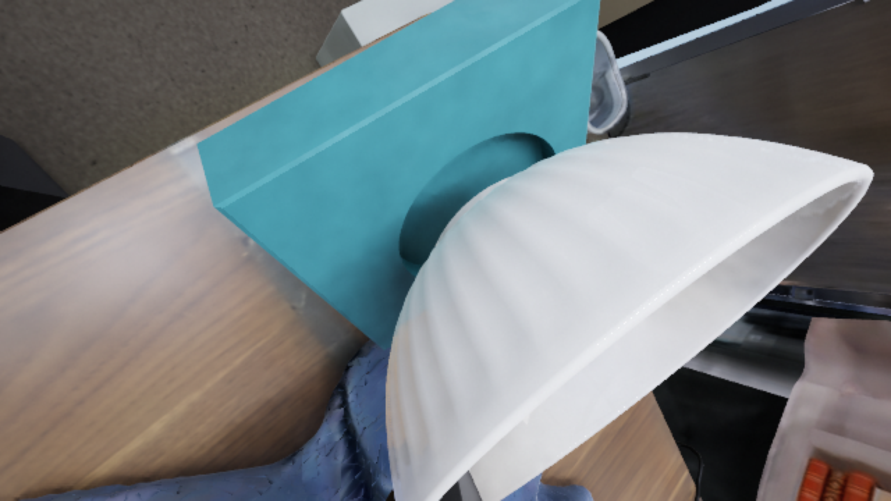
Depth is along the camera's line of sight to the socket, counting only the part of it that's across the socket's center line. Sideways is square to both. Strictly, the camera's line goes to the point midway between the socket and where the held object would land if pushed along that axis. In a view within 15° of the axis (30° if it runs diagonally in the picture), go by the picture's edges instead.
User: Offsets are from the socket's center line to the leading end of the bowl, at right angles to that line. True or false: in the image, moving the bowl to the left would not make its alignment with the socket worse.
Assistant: False
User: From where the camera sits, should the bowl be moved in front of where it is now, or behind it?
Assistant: behind
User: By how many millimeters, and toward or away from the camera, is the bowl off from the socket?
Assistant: 14 mm toward the camera.
